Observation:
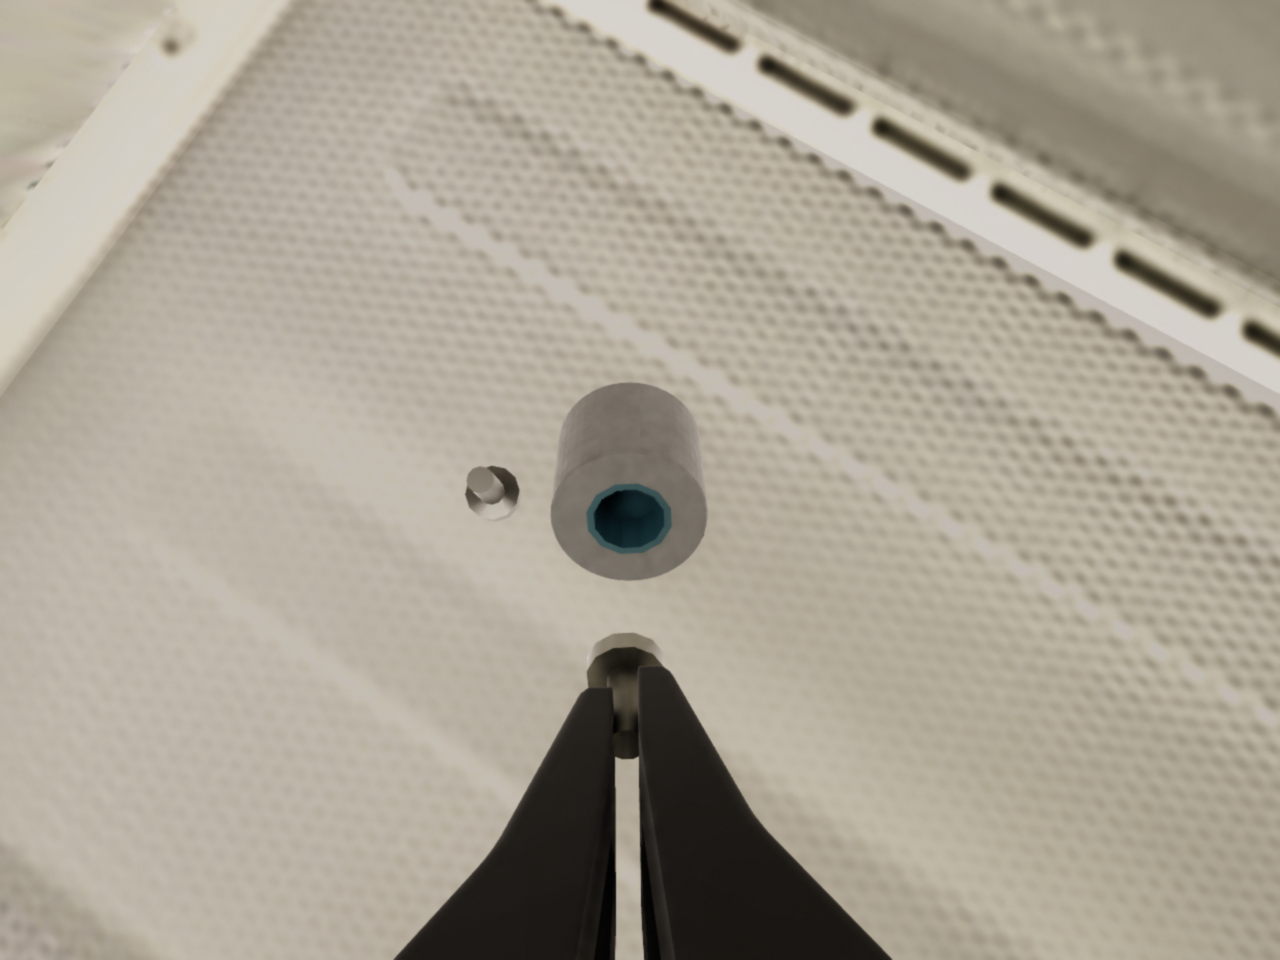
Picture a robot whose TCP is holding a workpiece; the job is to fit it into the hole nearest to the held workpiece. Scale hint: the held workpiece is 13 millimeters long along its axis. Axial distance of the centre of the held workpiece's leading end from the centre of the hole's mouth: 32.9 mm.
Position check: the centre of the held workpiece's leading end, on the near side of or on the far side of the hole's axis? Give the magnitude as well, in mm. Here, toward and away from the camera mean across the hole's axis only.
2.4 mm to the near side
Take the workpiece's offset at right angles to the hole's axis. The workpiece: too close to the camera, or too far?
Too close
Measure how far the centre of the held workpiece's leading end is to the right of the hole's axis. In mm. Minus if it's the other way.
-0.3
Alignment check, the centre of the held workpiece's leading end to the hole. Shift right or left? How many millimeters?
0.3 mm right
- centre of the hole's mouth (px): [629, 519]
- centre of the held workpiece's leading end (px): [625, 662]
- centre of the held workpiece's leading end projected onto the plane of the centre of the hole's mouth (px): [627, 505]
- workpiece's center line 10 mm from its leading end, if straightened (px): [625, 725]
